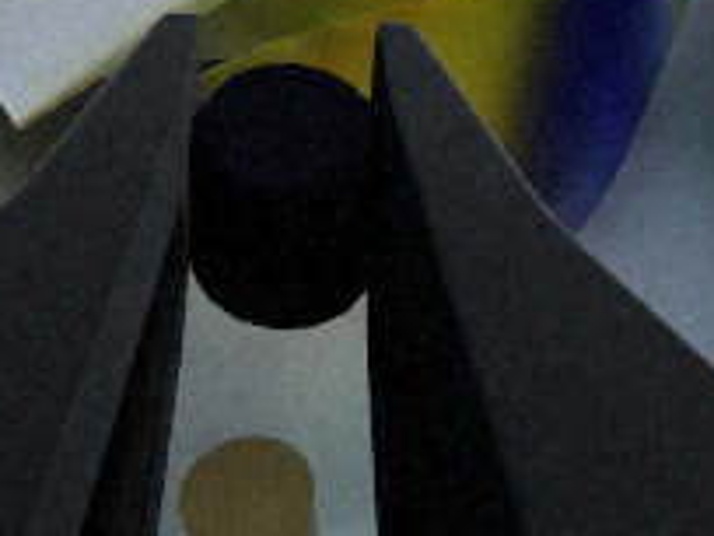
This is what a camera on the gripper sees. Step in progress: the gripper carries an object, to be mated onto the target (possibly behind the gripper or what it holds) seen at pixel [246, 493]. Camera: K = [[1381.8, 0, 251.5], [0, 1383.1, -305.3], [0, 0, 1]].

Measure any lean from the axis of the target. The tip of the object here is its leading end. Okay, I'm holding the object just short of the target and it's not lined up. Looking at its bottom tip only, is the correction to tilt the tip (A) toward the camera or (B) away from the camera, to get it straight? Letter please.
A
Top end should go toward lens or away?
away
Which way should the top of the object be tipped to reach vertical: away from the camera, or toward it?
away
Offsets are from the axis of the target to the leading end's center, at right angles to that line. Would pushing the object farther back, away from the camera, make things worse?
Yes
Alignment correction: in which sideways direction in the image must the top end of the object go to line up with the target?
Left
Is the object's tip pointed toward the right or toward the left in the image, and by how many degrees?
Toward the left, 8°
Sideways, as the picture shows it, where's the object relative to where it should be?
Too far right
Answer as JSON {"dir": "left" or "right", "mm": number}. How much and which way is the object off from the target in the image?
{"dir": "right", "mm": 6.2}
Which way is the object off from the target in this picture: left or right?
right
